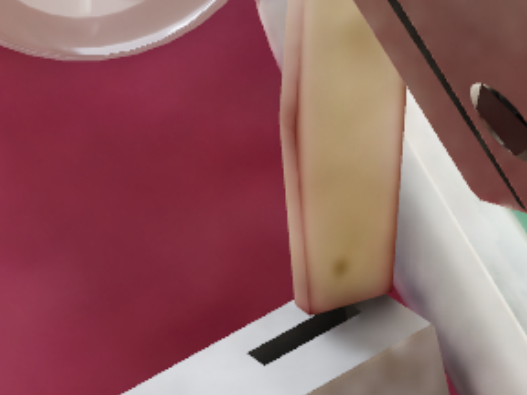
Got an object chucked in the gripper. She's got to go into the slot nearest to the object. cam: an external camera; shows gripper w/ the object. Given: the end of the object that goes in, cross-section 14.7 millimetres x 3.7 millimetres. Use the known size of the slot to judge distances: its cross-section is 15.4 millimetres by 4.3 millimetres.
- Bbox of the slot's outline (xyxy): [246, 299, 361, 366]
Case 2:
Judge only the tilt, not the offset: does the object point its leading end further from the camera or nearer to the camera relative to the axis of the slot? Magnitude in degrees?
Nearer, 6°
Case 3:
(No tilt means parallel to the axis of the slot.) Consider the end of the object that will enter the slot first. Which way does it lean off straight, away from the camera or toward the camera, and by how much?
Toward the camera, 6°
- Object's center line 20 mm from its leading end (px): (345, 159)
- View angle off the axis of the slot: 56°
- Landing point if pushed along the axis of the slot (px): (345, 308)
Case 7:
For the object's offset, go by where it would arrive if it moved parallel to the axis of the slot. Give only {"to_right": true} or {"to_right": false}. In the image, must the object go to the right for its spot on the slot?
{"to_right": false}
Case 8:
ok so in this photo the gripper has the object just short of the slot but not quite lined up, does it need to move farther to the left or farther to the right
farther to the left
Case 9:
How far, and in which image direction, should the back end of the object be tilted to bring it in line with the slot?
13° to the left
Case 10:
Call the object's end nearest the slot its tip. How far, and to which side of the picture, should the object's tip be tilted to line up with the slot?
13° to the right
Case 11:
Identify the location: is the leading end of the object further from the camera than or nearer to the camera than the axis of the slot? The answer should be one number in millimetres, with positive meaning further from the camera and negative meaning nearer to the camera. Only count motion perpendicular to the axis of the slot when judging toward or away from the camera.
3.3
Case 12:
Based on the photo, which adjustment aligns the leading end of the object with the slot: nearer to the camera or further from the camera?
Nearer
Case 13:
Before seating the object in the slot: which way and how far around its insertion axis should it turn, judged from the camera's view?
counterclockwise 3°
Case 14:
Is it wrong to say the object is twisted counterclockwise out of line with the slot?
Yes
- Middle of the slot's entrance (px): (304, 332)
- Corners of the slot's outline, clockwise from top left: (246, 353), (342, 299), (361, 312), (264, 366)
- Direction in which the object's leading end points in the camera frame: [0.00, 0.92, 0.40]
